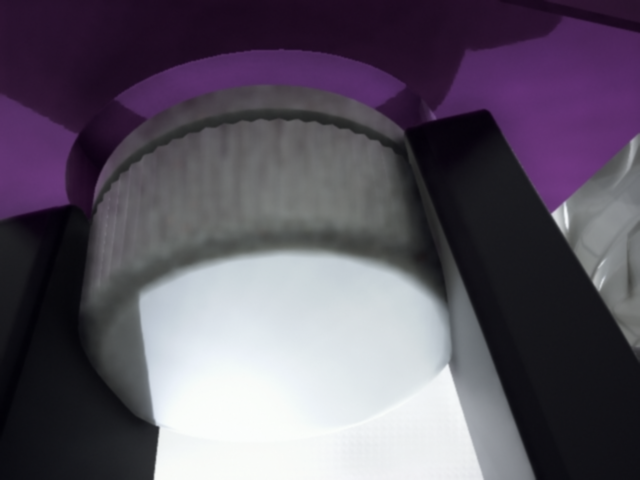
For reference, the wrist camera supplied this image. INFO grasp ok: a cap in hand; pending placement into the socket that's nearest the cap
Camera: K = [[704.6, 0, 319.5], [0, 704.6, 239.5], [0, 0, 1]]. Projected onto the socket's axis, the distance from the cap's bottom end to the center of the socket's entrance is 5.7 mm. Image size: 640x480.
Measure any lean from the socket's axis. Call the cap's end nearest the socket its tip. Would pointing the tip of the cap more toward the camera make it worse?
No

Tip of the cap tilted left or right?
Right

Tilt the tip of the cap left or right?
Left

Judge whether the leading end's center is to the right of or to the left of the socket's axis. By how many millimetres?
Right, 0.2 mm

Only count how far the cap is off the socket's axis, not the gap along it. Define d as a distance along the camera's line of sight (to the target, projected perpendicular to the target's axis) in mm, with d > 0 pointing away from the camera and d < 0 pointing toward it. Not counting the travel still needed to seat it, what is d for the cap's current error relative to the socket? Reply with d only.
-2.8

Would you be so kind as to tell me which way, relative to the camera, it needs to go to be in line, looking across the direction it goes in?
Away from the camera

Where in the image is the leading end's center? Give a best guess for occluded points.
(267, 221)

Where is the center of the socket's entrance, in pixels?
(261, 188)

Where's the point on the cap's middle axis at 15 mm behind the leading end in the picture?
(277, 364)

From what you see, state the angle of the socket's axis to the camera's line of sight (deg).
55 degrees

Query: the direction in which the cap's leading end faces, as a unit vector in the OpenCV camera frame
[-0.10, -0.75, 0.65]

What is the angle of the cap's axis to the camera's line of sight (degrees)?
47 degrees

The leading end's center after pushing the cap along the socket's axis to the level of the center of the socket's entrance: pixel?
(261, 171)

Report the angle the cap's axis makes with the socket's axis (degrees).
11 degrees
